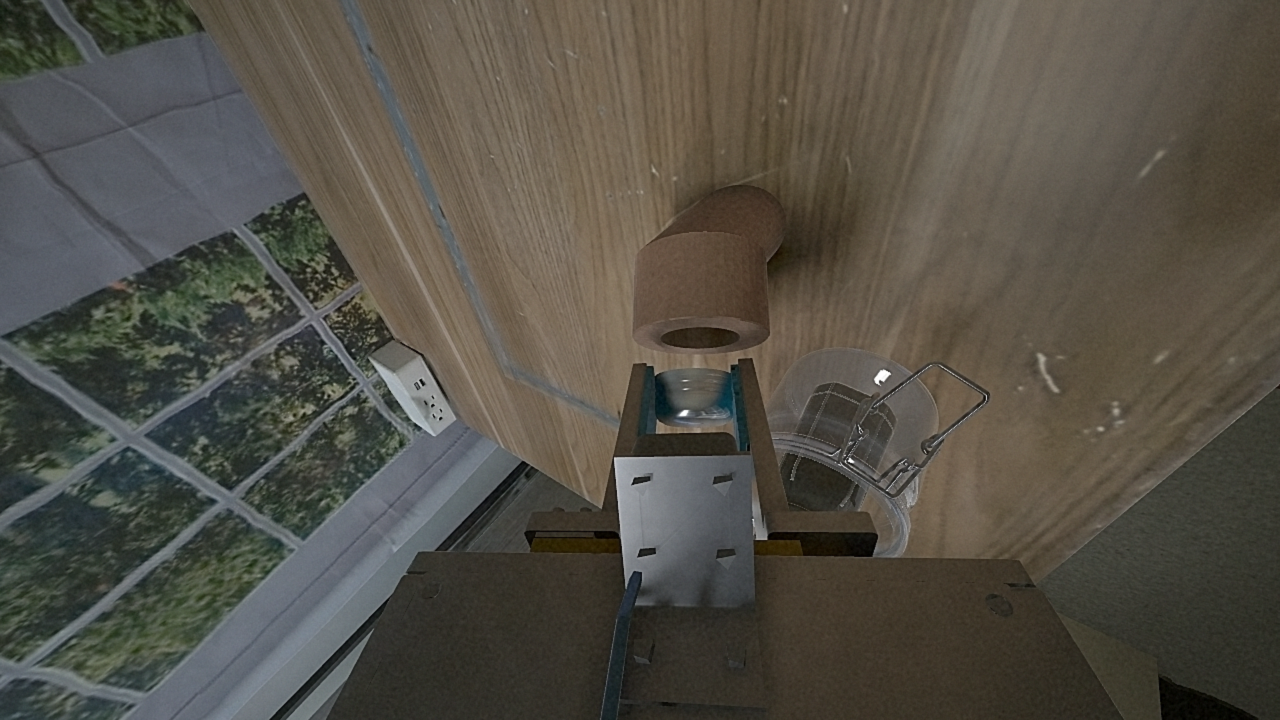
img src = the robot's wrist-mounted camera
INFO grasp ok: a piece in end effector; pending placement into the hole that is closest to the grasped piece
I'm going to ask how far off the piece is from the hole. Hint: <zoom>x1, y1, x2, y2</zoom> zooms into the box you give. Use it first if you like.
<zoom>630, 310, 780, 460</zoom>
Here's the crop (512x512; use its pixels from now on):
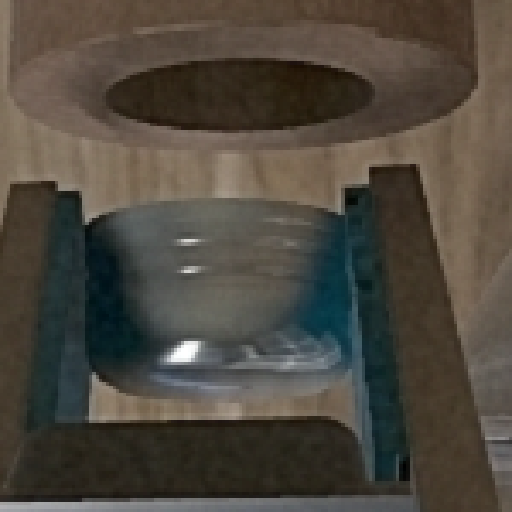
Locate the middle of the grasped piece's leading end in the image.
(216, 230)
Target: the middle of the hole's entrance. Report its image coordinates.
(238, 98)
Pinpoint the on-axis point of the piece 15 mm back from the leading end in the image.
(218, 348)
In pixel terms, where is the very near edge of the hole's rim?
(238, 58)
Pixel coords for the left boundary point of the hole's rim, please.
(104, 100)
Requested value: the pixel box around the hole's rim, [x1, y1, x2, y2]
[104, 58, 375, 131]
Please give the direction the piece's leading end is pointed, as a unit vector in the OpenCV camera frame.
[0.01, -0.97, 0.26]
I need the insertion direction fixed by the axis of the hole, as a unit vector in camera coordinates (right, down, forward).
[0.02, -0.97, 0.22]
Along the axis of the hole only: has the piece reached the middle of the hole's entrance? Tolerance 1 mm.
no
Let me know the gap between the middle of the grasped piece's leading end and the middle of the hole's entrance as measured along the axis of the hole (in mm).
18
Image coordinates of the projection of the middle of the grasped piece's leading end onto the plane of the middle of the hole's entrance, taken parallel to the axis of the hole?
(215, 91)
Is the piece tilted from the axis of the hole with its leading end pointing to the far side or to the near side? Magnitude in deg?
2° to the far side
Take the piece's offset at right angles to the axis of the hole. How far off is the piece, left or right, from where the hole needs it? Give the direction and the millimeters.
3 mm left
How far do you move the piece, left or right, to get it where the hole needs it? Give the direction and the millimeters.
3 mm right
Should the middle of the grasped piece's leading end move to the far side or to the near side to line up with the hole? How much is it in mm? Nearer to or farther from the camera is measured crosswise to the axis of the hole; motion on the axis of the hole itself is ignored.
4 mm to the far side
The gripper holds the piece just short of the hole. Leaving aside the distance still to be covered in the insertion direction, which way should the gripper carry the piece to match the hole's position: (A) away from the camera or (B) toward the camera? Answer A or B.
A
